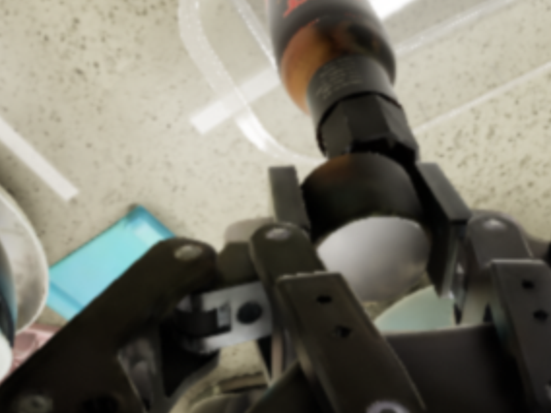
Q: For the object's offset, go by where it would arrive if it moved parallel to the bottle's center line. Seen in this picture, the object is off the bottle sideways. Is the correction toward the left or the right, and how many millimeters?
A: Toward the right, 9 mm
